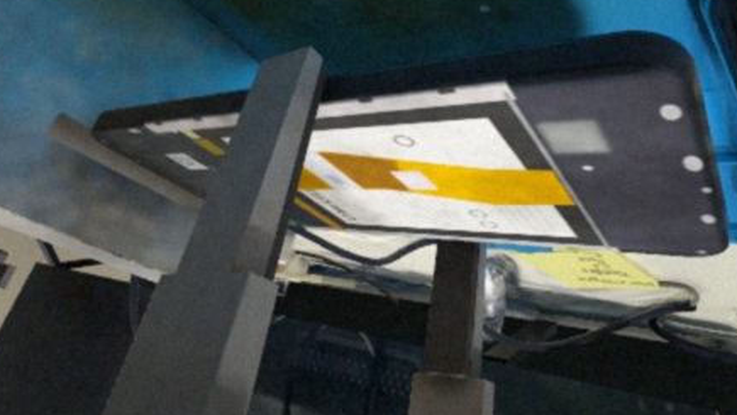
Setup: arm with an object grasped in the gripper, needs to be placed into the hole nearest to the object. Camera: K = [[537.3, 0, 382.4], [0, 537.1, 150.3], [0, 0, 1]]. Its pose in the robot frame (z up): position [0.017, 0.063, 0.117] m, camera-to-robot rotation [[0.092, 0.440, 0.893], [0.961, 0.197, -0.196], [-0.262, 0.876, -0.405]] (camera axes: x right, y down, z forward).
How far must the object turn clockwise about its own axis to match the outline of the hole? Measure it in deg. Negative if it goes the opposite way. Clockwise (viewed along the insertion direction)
0
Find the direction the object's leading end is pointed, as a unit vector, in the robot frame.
[0.47, -0.88, 0.00]
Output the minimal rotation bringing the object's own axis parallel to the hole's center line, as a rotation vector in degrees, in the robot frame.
[0, 0, 0]
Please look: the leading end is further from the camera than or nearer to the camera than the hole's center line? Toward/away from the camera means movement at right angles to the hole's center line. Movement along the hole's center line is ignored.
further
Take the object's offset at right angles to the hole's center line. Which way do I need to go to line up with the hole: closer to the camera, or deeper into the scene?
Closer to the camera.
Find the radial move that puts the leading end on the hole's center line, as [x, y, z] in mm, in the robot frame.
[-3.4, -1.8, 2.3]
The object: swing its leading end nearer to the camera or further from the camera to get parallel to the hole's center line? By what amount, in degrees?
0°
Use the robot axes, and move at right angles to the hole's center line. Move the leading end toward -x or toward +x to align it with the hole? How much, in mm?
-x, 3.4 mm
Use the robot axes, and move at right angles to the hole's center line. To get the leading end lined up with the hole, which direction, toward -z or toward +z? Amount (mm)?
+z, 2.3 mm
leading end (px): (179, 175)
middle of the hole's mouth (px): (153, 176)
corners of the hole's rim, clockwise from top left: (59, 111), (234, 208), (226, 227), (45, 135)
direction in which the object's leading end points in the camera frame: [-0.81, 0.03, 0.59]
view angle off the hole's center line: 30°
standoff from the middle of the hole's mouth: 9.0 mm
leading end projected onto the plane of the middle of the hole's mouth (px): (165, 175)
